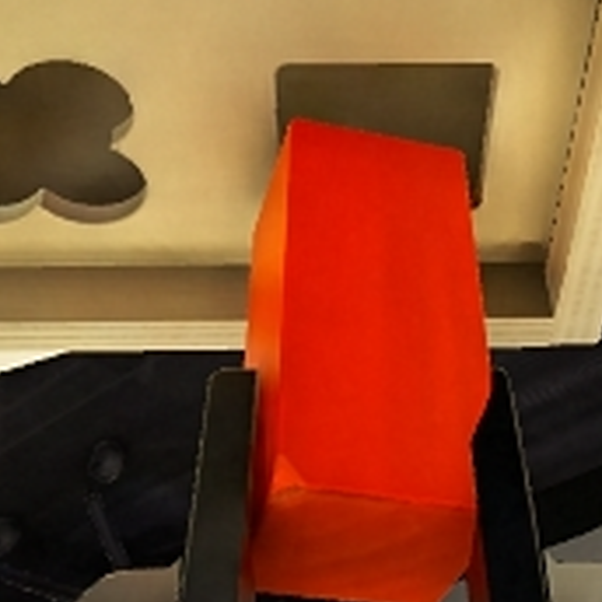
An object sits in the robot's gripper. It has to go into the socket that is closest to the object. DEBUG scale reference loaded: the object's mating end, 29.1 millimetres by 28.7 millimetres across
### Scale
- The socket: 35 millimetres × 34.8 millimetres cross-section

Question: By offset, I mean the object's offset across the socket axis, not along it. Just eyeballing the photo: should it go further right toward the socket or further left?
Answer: It should go further right.
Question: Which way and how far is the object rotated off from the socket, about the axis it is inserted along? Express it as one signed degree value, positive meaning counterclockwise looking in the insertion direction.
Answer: -15°
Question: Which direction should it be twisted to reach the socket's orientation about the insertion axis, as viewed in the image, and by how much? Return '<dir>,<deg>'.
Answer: counterclockwise,15
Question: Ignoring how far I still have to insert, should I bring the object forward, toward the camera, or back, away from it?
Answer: I should bring it forward.
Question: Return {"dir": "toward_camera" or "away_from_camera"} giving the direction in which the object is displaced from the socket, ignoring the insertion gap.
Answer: {"dir": "away_from_camera"}
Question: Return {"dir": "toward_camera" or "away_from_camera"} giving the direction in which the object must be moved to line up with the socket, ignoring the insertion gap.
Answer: {"dir": "toward_camera"}
